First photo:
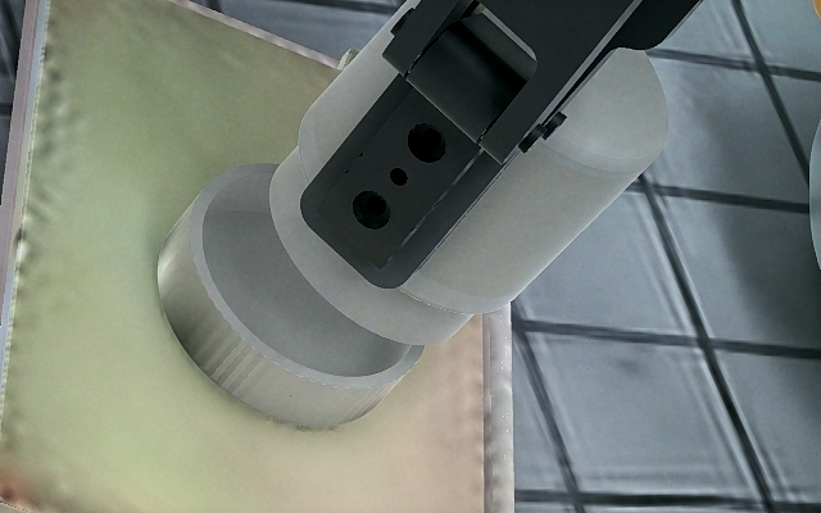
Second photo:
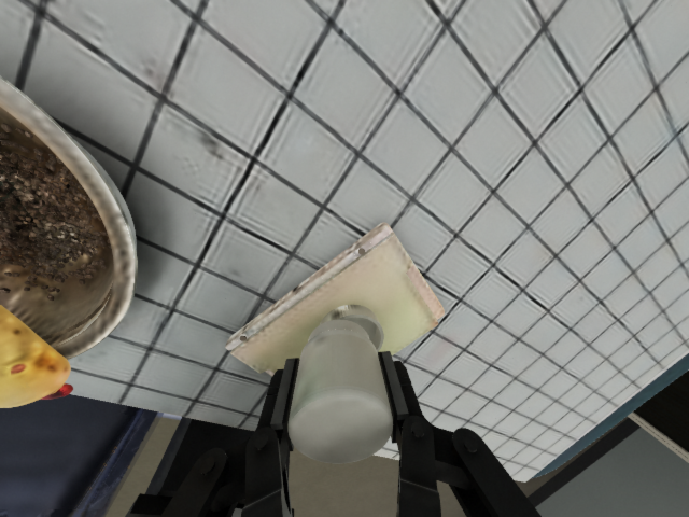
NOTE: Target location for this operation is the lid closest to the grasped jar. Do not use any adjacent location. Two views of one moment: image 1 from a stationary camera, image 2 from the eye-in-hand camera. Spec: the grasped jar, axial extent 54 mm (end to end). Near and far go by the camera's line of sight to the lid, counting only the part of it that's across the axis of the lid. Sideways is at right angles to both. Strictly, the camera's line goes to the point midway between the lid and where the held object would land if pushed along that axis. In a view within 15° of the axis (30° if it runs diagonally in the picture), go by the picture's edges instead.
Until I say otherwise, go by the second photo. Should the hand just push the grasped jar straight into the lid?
No. Tilt the grasped jar's tail end 7.2° right and 2.9° to the far side, pivoting on its leading end. Shift the grasped jar 9.1 mm right and 5.1 mm to the far side. Then slide it straight in.
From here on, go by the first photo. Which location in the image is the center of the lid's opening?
(312, 273)
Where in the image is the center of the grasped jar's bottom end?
(369, 247)
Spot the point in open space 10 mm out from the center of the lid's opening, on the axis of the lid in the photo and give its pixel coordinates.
(341, 239)
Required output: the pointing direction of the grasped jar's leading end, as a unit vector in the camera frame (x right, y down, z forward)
[-0.59, 0.60, 0.54]
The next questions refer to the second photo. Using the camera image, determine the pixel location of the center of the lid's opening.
(352, 342)
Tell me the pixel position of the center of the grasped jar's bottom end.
(339, 345)
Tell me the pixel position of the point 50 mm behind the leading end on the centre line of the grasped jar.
(340, 424)
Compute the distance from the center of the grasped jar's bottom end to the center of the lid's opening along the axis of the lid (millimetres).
4.8 mm
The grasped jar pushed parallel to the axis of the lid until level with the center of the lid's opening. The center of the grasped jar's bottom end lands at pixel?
(338, 340)
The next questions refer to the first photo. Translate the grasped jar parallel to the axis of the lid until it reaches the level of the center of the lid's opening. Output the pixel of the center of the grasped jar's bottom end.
(355, 263)
